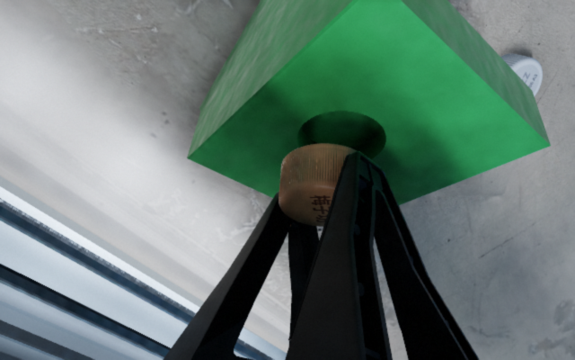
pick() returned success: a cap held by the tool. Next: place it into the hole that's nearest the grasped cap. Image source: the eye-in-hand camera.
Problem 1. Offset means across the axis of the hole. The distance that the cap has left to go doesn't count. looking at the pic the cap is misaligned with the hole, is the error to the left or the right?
to the left
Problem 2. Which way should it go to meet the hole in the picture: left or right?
Right
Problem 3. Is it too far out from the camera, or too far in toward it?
Too far in toward the camera, 3.8 mm.
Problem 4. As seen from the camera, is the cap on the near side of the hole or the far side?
near
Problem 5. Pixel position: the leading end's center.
(325, 169)
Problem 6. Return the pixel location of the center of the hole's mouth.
(340, 141)
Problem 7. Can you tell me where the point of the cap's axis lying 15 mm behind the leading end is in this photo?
(324, 208)
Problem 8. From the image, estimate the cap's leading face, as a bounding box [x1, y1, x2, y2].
[281, 143, 370, 190]
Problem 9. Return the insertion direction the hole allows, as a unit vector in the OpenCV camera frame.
[0.10, -0.84, 0.53]
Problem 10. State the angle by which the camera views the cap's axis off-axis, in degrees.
57°
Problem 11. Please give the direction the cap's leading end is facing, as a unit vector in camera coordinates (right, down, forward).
[0.08, -0.86, 0.51]
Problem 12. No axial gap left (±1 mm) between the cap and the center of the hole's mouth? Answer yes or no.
no
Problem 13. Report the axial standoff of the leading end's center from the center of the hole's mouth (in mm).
15.3 mm
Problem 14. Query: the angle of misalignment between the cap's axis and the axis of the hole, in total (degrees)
2°
